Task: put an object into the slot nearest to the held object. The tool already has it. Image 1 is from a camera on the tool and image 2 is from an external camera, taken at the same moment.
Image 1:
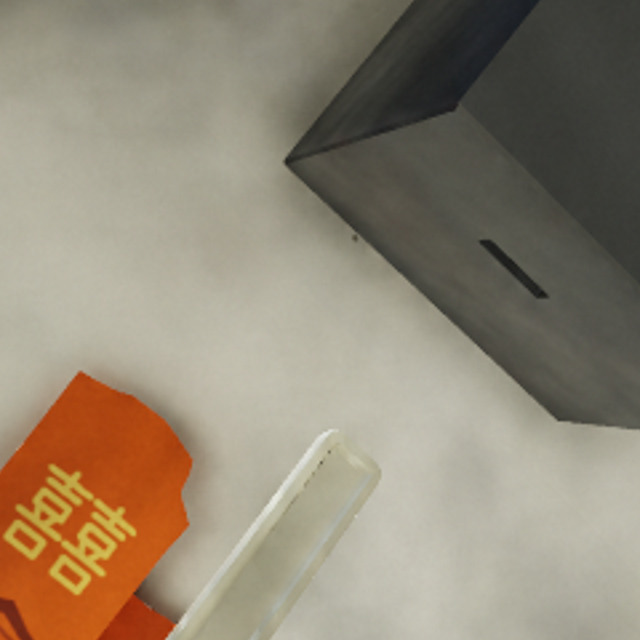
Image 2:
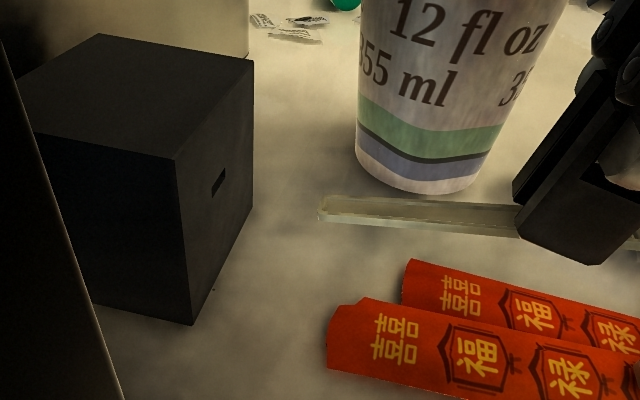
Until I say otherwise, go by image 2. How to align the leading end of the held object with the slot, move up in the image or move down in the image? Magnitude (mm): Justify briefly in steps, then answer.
Leading end at (319, 207), slot at (218, 182)
Gap along the axis ≈ 31.9 mm
Pushed straight in, it lands at (216, 186)
Its miss has a component of 4.1 px down in the image
Scale that way ≈ 3.3 px/mm
Offset = 4.1 / 3.3 = 1.2 mm
=> 1.2 mm up

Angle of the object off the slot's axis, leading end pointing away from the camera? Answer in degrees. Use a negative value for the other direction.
+8

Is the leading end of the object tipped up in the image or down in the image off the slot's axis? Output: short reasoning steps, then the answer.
Leading end at (319, 207)
50 mm back along its center line: (499, 220)
If it were straight, that would be at (490, 242)
The difference has a component of 22.8 px up in the image
At about 3.6 px/mm, that's 22.8 / 3.6 = 6.3 mm
Its tail end leans asin(6.3 / 50) = 7° that way, so its leading end points down in the image
=> Down

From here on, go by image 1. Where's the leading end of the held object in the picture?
(356, 449)

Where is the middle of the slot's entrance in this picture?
(513, 269)

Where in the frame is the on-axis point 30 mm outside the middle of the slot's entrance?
(375, 446)

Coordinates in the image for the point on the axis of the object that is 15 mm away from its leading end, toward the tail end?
(290, 540)

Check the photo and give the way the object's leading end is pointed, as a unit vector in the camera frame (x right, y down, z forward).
[0.56, -0.77, 0.32]

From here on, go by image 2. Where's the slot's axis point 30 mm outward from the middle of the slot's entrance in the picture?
(314, 201)

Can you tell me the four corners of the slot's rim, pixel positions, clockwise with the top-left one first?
(225, 166), (225, 177), (211, 198), (211, 188)

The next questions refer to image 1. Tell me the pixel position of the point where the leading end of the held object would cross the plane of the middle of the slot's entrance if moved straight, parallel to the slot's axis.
(504, 260)
